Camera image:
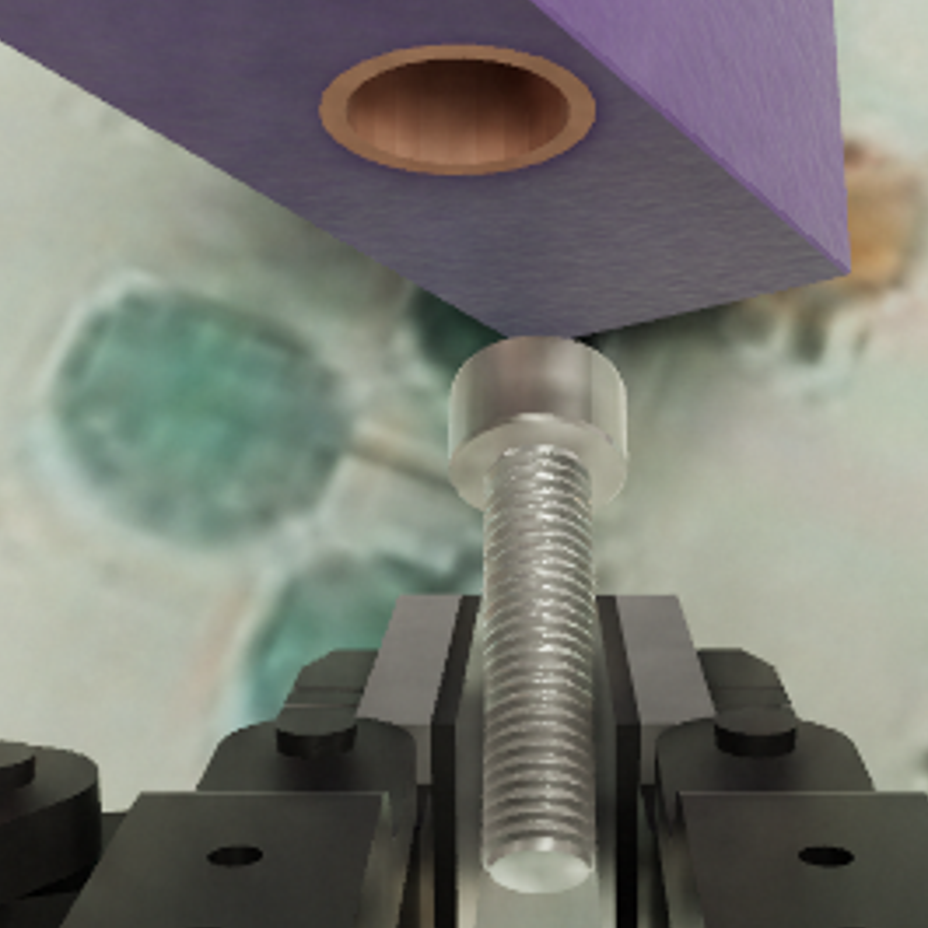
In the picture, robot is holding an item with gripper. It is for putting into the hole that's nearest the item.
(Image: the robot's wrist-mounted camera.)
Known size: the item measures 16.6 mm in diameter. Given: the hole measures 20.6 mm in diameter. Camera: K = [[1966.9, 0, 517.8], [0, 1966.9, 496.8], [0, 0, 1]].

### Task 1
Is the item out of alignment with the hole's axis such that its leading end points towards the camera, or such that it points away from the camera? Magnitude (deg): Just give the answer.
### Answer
20° away
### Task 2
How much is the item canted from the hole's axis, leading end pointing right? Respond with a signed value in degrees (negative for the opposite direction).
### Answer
1
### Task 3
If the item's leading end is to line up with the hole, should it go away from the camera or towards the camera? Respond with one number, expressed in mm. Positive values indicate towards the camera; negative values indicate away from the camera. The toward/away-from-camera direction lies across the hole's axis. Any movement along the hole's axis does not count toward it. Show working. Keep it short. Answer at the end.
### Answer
Leading end at (537,388), hole at (457,114)
Gap along the axis ≈ 22.1 mm
Pushed straight in, it lands at (534,178)
Its miss has a component of 64.7 px away from the camera
Scale that way ≈ 4.76 px/mm
Offset = 64.7 / 4.76 = 13.6 mm
Answer: 13.6
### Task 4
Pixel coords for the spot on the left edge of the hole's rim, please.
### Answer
(345,115)
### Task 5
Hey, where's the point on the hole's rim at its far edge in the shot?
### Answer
(460,164)
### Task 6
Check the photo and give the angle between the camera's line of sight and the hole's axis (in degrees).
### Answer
62
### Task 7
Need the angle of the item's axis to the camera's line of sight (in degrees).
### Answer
50
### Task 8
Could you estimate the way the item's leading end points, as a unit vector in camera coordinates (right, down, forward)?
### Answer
[0.00, -0.80, 0.60]
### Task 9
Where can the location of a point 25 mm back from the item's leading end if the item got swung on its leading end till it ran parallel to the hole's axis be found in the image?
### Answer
(541,644)
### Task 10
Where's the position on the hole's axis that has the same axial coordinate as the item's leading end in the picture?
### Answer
(458,338)
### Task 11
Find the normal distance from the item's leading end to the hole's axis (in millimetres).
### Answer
15.4
